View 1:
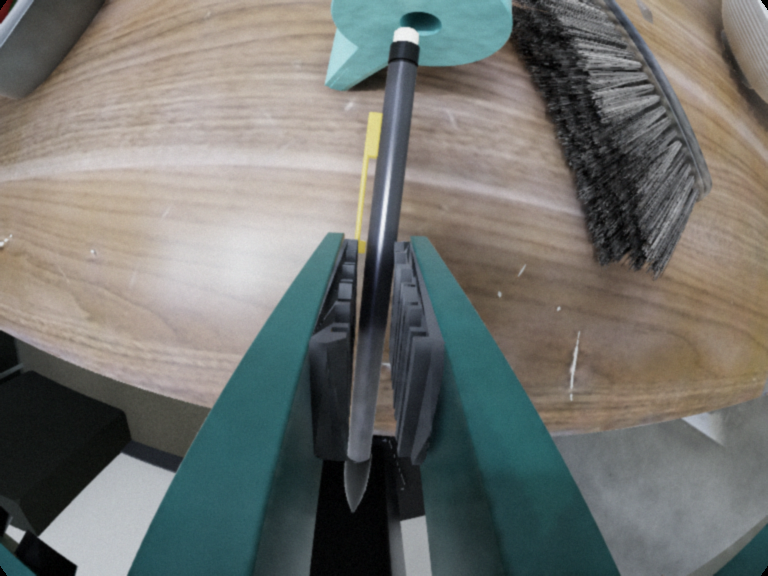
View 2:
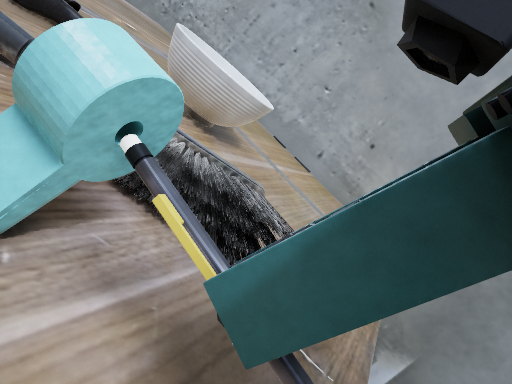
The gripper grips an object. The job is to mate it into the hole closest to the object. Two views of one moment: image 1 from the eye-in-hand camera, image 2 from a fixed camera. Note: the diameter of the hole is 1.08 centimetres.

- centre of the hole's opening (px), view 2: (129, 133)
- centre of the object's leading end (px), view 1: (407, 31)
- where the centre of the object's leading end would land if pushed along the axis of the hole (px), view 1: (408, 23)
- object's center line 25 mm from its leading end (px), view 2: (168, 198)
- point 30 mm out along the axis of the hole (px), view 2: (183, 196)
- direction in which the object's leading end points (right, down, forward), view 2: [-0.59, -0.77, 0.23]
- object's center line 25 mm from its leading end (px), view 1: (396, 119)
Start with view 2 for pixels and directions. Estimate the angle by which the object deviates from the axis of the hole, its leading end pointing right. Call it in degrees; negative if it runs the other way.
5
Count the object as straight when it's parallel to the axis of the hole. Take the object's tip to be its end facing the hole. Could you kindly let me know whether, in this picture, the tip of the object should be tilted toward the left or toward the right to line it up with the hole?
The tip should be tilted toward the left.
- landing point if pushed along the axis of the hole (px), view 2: (122, 133)
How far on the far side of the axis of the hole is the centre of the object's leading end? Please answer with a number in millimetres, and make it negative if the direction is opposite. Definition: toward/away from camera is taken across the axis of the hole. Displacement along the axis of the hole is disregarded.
-2.7
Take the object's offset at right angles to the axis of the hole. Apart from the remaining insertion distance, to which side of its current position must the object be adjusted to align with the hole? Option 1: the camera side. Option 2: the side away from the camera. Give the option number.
2
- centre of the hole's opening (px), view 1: (420, 24)
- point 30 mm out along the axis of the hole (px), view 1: (408, 124)
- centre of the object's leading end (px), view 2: (127, 139)
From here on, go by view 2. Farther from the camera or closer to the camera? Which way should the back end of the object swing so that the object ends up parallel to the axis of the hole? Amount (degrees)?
3° closer
